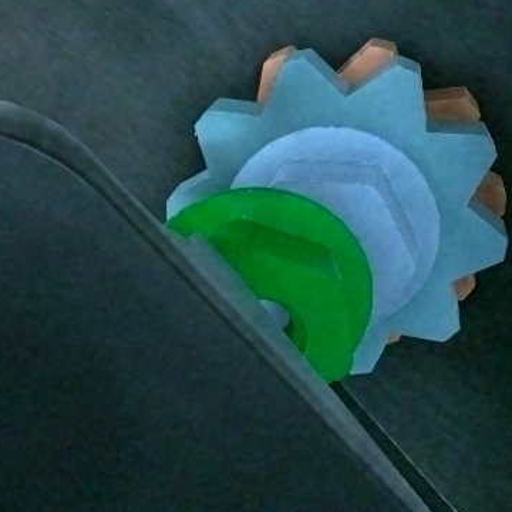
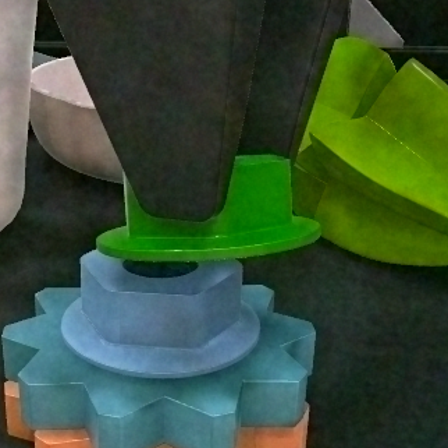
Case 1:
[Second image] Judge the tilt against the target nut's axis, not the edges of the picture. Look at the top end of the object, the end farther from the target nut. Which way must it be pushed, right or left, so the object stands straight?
Right
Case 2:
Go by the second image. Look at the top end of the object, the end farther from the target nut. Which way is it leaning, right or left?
Left
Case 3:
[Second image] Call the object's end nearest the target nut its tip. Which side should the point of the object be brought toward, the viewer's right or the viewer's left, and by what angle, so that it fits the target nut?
The viewer's left, 5°
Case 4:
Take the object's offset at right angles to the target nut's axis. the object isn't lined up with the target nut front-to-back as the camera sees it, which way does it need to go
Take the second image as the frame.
back, away from the camera
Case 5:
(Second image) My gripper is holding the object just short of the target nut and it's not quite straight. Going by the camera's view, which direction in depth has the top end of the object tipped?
Away from the camera
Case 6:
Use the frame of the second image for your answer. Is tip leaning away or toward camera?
toward
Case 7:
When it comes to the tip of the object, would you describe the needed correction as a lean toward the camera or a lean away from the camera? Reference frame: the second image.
Away
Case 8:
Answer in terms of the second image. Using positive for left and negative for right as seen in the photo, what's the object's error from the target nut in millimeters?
-7 mm
